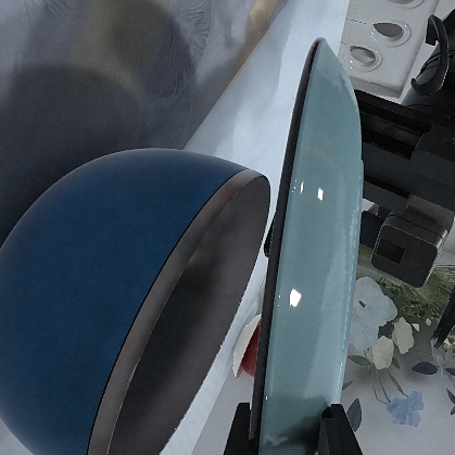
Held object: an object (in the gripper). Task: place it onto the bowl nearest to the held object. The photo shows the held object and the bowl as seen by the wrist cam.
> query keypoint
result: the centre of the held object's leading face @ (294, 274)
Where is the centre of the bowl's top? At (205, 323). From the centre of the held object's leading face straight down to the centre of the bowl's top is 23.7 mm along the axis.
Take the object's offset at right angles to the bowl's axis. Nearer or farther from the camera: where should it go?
nearer

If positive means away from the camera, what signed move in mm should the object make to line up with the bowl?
-4.3 mm

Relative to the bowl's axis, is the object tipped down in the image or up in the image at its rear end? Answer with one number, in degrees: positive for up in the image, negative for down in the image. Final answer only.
15

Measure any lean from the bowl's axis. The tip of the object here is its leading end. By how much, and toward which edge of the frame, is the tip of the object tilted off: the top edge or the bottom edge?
15° toward the bottom edge
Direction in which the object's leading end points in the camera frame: [-0.99, -0.11, 0.09]
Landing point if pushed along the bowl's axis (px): (240, 252)
